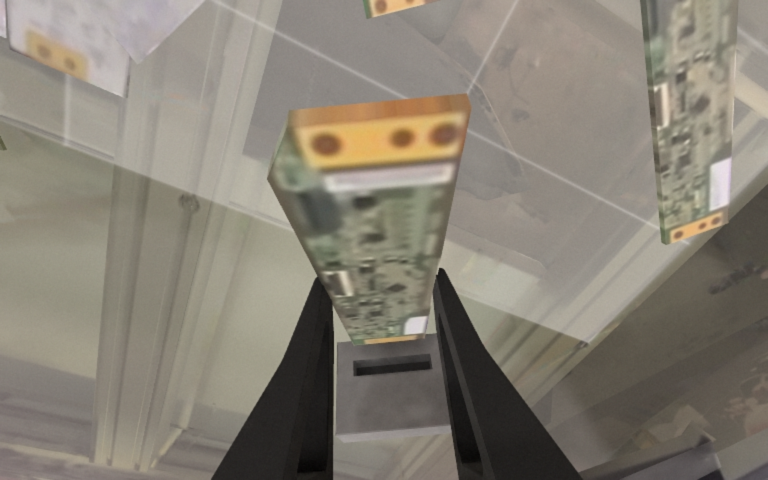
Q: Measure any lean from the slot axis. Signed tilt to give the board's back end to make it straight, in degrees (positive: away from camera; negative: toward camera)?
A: +8°

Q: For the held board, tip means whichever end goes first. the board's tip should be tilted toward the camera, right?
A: yes

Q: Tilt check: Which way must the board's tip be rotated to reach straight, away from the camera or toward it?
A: The tip must be rotated 8° toward the camera.

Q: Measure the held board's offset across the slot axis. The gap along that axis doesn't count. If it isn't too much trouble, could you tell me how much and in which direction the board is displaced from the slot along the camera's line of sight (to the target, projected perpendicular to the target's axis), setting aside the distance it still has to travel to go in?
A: 10.8 mm away from the camera

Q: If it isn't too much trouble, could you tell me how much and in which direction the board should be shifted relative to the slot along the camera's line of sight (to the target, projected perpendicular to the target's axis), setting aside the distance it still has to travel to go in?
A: 10.8 mm toward the camera
